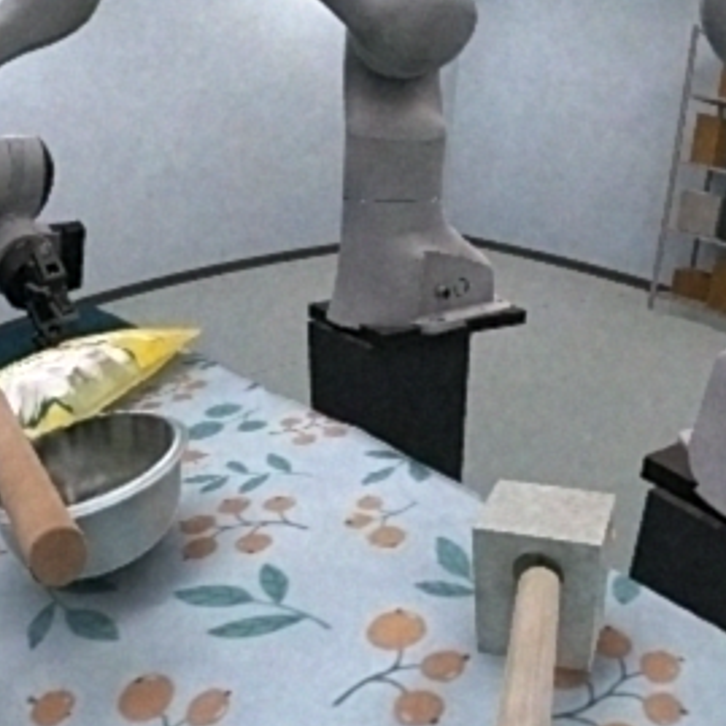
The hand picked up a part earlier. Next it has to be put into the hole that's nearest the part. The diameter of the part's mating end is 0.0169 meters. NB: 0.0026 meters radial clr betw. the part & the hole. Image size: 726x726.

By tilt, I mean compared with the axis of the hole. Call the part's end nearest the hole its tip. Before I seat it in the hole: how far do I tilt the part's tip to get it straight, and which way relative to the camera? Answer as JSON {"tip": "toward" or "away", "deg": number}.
{"tip": "toward", "deg": 6.1}
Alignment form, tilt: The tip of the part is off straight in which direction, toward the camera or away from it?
The tip is off straight by 6.1° away from the camera.
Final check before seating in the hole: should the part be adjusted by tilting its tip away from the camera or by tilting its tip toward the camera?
It should be adjusted by tilting its tip 6.1° toward the camera.
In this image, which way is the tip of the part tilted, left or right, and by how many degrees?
Left, 8.1 degrees
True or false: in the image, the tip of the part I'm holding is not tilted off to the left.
False
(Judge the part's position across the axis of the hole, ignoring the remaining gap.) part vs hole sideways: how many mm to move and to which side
2.2 mm, left
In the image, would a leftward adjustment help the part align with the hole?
Yes
